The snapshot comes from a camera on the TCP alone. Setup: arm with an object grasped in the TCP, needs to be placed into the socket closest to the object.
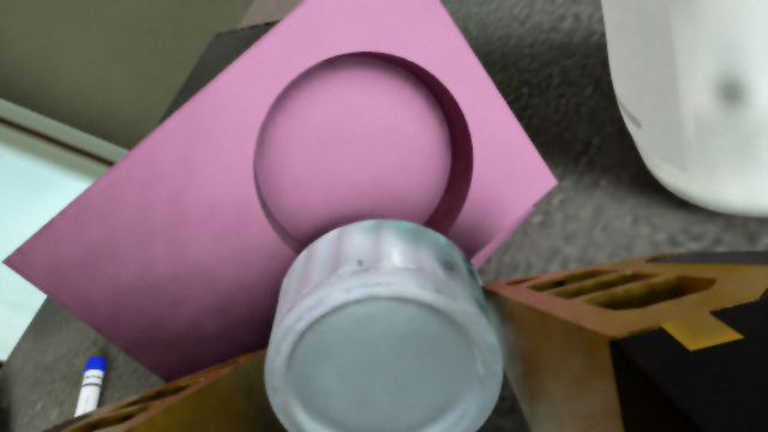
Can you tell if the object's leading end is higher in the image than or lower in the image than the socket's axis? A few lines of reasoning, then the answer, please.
Leading end at (382, 313), socket at (369, 170)
Gap along the axis ≈ 8.8 mm
Pushed straight in, it lands at (373, 296)
Its miss has a component of 126.7 px down in the image
Scale that way ≈ 4.09 px/mm
Offset = 126.7 / 4.09 = 31.0 mm
Answer: lower

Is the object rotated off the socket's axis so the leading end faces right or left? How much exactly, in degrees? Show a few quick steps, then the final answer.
Leading end at (382, 313)
20 mm back along its center line: (384, 373)
If it were straight, that would be at (408, 364)
The difference has a component of 23.5 px left
At about 5.34 px/mm, that's 23.5 / 5.34 = 4.4 mm
Its tail end leans asin(4.4 / 20) = 13° that way, so its leading end points right
Answer: 13 deg right

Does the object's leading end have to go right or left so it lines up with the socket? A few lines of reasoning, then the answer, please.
Leading end at (382, 313), socket at (369, 170)
Gap along the axis ≈ 8.8 mm
Pushed straight in, it lands at (373, 296)
Its miss has a component of 2.7 px right
Scale that way ≈ 4.21 px/mm
Offset = 2.7 / 4.21 = 0.6 mm
Answer: left

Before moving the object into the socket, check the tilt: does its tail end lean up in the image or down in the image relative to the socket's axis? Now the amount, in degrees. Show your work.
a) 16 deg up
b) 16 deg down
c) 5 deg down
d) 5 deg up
Leading end at (382, 313)
20 mm back along its center line: (384, 373)
If it were straight, that would be at (408, 364)
The difference has a component of 7.9 px down in the image
At about 4.78 px/mm, that's 7.9 / 4.78 = 1.7 mm
Its tail end leans asin(1.7 / 20) = 5° that way, so its leading end points up in the image
Answer: c

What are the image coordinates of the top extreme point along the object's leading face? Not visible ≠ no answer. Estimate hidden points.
(382, 217)

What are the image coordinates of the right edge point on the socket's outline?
(473, 165)

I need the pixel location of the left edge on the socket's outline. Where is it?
(253, 175)

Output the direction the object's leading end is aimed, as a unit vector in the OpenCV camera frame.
[-0.02, -0.35, 0.94]

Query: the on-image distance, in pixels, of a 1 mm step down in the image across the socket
4.4
